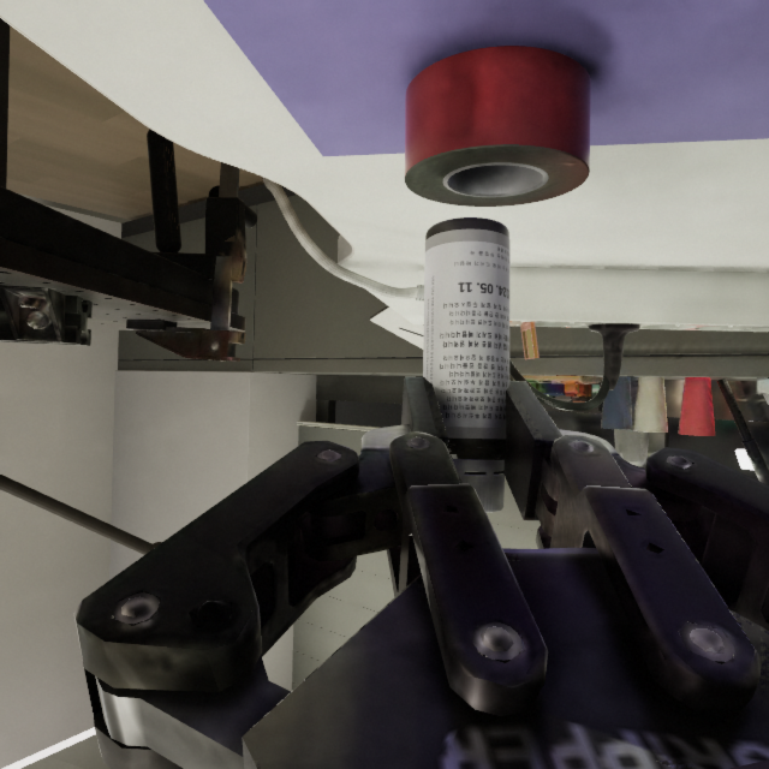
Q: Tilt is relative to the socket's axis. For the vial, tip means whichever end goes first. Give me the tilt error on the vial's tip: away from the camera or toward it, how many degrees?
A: Away from the camera, 5°
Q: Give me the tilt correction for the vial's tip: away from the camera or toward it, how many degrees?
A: Toward the camera, 5°
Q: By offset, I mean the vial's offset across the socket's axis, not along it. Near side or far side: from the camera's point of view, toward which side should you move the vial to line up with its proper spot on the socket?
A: Far side
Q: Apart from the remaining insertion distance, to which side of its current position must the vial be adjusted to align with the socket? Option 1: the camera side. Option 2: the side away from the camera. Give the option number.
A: 2
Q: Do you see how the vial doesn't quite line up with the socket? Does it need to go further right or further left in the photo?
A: It needs to go further right.
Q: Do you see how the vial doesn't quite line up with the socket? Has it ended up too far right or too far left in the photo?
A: It's ended up too far left.
